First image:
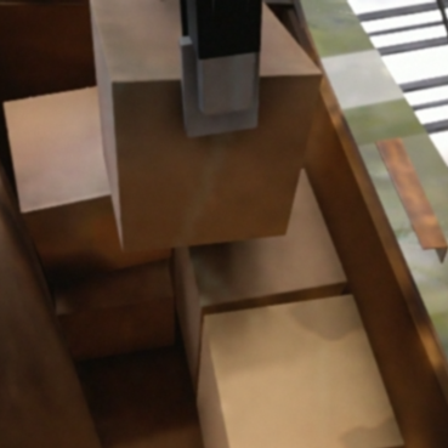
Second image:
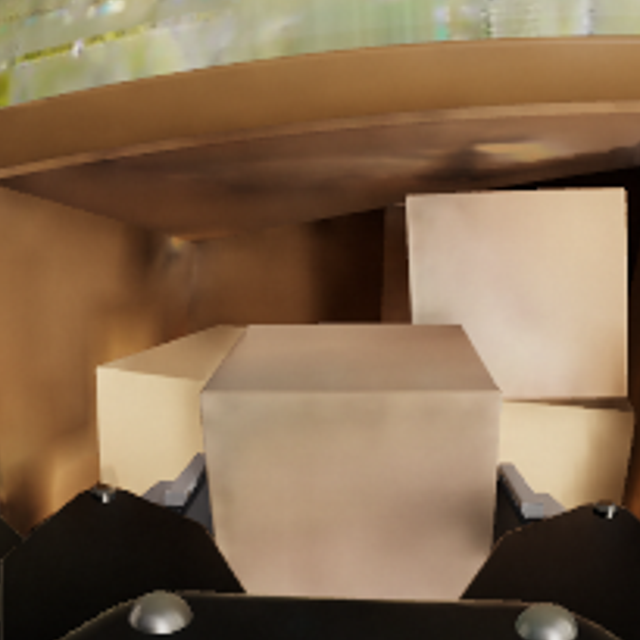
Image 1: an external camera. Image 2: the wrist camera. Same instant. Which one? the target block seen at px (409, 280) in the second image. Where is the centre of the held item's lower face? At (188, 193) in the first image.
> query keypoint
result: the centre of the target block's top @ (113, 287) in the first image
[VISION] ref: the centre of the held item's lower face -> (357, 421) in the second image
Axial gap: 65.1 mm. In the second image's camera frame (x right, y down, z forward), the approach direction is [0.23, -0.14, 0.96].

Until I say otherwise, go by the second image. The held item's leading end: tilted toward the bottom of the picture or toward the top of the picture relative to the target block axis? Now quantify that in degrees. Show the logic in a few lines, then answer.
Leading end at (357, 421)
50 mm back along its center line: (359, 512)
If it were straight, that would be at (301, 486)
The difference has a component of 23.7 px toward the bottom of the picture
At about 4.34 px/mm, that's 23.7 / 4.34 = 5.5 mm
Its rear end leans asin(5.5 / 50) = 6° that way, so its leading end points toward the top of the picture
=> 6° up

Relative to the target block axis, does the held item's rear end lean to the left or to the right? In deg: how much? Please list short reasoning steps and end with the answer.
Leading end at (357, 421)
50 mm back along its center line: (359, 512)
If it were straight, that would be at (301, 486)
The difference has a component of 55.7 px to the right
At about 4.6 px/mm, that's 55.7 / 4.6 = 12.1 mm
Its rear end leans asin(12.1 / 50) = 14° that way, so its leading end points to the left
=> 14° right

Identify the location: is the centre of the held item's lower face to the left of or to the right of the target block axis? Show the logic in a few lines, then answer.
Leading end at (357, 421), target block at (409, 280)
Gap along the axis ≈ 65.1 mm
Pushed straight on, it lands at (398, 373)
Its miss has a component of 9.9 px to the left
Scale that way ≈ 2.72 px/mm
Offset = 9.9 / 2.72 = 3.6 mm
=> left

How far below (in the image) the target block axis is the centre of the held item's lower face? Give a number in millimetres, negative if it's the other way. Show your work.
Leading end at (357, 421), target block at (409, 280)
Gap along the axis ≈ 65.1 mm
Pushed straight on, it lands at (398, 373)
Its miss has a component of 93.3 px toward the bottom of the picture
Scale that way ≈ 2.73 px/mm
Offset = 93.3 / 2.73 = 34.2 mm
=> 34.2
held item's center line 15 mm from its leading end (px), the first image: (191, 157)
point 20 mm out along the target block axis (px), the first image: (108, 265)
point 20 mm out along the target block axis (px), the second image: (399, 285)
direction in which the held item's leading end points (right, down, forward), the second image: [-0.02, -0.25, 0.97]
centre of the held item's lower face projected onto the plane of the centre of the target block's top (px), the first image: (187, 281)
